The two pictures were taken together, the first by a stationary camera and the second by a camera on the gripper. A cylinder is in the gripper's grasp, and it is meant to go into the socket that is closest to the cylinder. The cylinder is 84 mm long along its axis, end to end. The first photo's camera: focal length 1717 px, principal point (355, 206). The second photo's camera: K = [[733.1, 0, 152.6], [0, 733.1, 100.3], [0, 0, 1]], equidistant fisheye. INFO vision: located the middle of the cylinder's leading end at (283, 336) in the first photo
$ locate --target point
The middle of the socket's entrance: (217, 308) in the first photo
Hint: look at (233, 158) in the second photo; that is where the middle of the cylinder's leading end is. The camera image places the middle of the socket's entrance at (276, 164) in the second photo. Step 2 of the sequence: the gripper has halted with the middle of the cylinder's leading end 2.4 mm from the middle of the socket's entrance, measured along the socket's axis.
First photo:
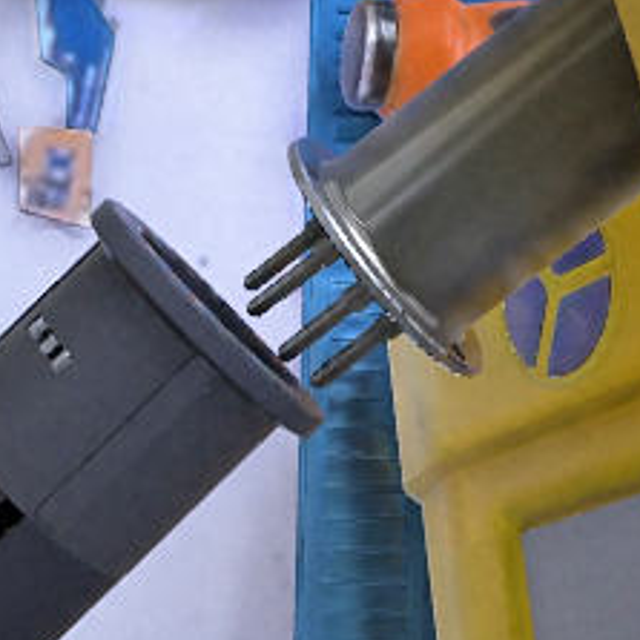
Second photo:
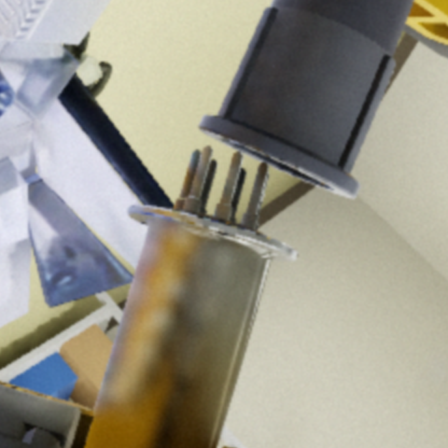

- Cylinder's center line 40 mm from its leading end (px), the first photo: (604, 84)
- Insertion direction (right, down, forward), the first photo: [-0.72, 0.70, -0.03]
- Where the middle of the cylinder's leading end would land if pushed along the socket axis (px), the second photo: (239, 145)
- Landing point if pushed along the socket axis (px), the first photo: (266, 353)
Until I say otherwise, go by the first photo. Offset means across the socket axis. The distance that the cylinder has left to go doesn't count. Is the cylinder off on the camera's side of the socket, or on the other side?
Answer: the other side
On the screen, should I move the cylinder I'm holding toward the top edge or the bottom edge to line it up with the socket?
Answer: top
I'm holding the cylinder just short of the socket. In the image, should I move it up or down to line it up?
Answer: up
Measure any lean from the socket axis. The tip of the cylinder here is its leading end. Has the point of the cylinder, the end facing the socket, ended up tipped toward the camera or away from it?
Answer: Away from it
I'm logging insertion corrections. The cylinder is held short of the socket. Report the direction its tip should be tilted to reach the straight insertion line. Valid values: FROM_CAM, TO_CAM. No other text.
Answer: TO_CAM
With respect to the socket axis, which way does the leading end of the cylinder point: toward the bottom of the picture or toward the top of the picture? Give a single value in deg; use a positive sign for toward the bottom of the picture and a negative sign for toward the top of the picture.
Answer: -6
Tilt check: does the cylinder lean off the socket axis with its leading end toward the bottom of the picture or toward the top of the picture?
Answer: Up
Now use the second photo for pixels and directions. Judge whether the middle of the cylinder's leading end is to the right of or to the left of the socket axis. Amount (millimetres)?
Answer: Left, 7 mm
